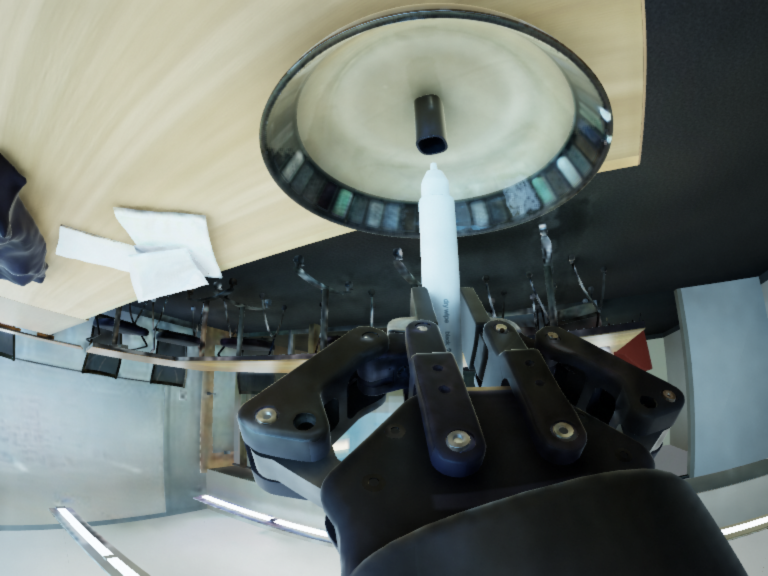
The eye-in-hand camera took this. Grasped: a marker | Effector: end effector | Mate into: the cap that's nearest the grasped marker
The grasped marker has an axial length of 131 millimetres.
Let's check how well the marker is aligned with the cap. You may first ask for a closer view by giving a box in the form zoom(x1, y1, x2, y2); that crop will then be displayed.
zoom(380, 90, 520, 230)
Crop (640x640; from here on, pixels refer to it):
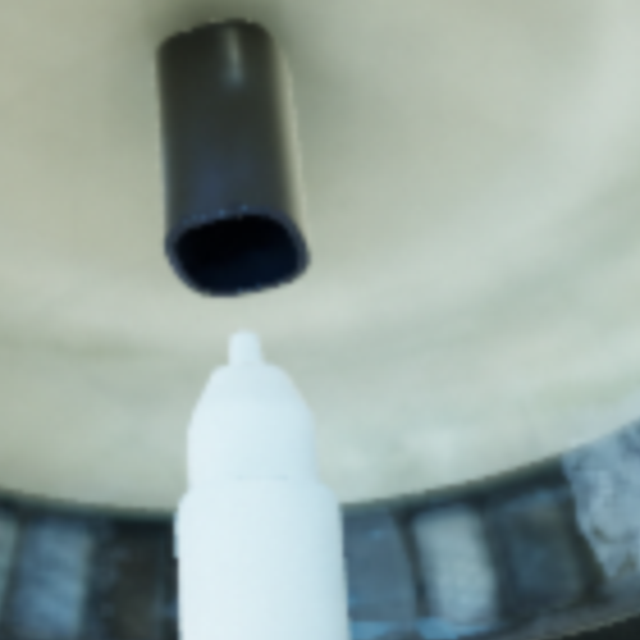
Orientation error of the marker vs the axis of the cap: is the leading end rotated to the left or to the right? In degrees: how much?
right, 0.3°
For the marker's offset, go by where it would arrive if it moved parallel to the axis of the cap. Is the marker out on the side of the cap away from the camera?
No
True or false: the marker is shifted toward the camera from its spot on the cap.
True
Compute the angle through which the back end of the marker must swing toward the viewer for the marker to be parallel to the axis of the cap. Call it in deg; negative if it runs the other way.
0.7
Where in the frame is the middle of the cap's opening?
(237, 253)
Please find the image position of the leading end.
(244, 335)
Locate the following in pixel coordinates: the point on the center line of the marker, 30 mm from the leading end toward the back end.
(259, 555)
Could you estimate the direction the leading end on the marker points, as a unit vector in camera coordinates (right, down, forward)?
[0.00, -0.96, 0.28]
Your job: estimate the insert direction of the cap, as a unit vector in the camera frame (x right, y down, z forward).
[0.00, -0.96, 0.29]
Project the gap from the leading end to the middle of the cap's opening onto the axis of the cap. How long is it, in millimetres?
18 mm
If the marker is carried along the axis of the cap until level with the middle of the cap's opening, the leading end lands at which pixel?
(234, 219)
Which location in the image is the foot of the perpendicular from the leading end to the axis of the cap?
(247, 368)
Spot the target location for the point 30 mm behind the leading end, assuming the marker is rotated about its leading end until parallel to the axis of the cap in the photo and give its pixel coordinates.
(260, 553)
